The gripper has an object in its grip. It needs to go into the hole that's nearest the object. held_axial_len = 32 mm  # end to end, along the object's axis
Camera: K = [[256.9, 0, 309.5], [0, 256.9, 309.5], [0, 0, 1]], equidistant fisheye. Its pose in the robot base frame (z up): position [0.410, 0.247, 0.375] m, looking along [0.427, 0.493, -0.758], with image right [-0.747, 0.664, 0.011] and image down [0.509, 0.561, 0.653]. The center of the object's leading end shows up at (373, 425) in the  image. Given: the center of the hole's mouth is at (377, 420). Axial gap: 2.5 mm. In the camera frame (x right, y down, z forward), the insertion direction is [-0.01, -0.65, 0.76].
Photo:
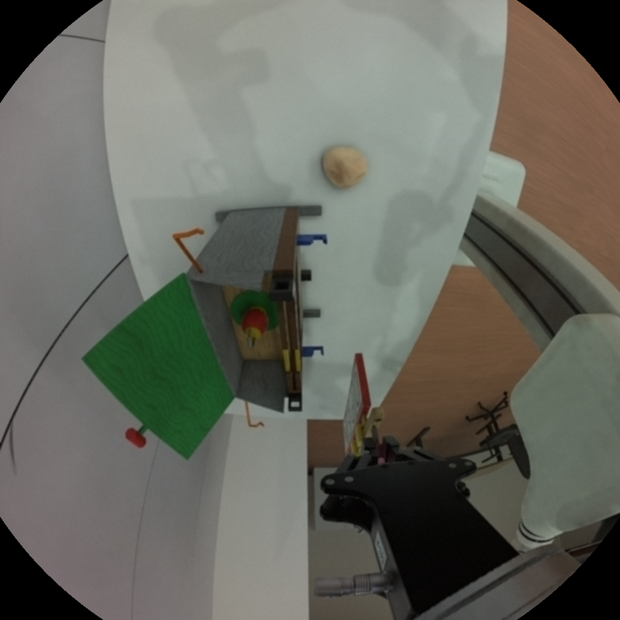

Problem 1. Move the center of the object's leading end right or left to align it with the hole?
right
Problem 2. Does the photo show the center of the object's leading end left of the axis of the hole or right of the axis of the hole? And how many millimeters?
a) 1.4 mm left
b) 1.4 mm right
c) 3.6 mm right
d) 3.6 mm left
d
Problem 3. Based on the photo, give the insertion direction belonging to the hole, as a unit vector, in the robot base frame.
[0.00, 0.00, -1.00]
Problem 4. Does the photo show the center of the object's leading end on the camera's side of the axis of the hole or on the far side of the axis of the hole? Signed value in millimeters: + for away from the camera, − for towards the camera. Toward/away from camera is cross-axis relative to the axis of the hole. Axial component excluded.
2.6
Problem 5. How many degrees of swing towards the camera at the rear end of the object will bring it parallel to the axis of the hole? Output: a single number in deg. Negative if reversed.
-1
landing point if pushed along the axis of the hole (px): (373, 422)
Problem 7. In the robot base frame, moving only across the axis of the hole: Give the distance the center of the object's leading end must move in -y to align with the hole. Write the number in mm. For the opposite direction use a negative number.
0.7
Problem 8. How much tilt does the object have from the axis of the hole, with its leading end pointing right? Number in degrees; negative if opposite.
1
